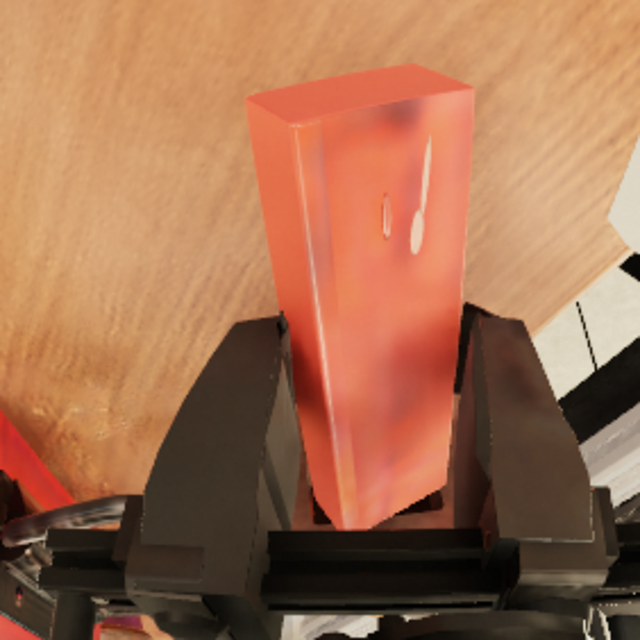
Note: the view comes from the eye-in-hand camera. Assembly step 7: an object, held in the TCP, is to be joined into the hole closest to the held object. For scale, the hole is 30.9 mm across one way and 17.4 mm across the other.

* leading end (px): (380, 492)
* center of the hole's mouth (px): (373, 485)
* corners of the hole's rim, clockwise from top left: (306, 461), (431, 446), (444, 509), (312, 526)
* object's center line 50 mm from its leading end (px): (382, 325)
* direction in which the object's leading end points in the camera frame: [0.01, 0.61, 0.80]
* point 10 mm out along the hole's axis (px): (374, 463)
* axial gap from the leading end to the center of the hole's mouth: 1.4 mm
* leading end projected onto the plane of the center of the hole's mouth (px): (380, 495)
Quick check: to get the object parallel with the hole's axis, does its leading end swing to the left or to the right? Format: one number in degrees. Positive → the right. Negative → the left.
0
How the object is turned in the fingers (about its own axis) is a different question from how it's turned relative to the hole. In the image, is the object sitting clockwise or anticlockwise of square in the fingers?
anticlockwise
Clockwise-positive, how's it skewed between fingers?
-32°
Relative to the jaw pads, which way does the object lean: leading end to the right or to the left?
left
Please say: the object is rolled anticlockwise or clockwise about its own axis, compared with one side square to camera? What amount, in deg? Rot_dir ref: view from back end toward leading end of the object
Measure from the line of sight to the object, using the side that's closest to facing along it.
anticlockwise, 34°
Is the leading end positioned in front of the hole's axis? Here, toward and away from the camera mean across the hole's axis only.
yes
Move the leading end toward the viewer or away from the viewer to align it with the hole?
away
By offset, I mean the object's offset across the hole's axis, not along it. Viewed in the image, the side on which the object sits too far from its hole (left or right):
Right
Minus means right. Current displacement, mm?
-1.6 mm
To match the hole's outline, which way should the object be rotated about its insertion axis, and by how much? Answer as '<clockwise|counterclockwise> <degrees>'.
clockwise 25
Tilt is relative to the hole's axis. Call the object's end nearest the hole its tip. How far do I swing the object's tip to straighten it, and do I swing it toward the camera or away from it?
7°, away from the camera
